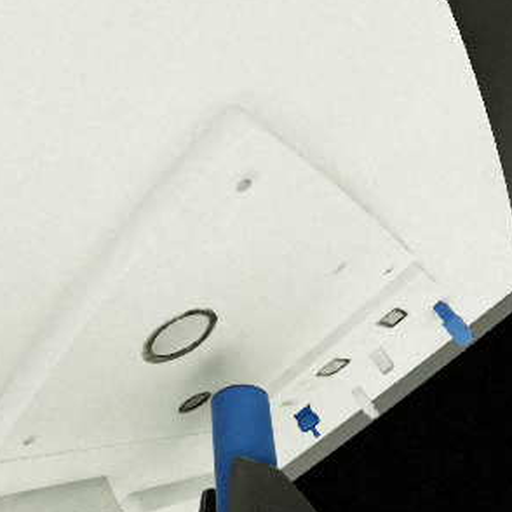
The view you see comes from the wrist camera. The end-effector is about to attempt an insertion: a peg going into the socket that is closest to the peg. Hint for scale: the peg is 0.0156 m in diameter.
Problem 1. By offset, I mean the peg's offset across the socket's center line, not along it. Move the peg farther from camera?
No
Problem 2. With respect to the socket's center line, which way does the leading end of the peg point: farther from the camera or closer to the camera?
Farther
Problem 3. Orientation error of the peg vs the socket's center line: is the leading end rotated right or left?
Right
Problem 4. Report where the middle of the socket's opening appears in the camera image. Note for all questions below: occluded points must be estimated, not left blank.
x=180, y=336
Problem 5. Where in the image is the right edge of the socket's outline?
x=209, y=319
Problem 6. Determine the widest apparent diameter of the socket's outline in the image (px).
66 px
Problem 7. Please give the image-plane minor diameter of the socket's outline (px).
30 px
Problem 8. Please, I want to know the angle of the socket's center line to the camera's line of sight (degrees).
62.9 degrees
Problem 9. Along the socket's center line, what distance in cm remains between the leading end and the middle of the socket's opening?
2.02 cm
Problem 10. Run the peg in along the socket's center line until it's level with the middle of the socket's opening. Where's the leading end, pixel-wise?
x=203, y=341
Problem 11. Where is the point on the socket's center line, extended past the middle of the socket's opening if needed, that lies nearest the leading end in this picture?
x=218, y=398
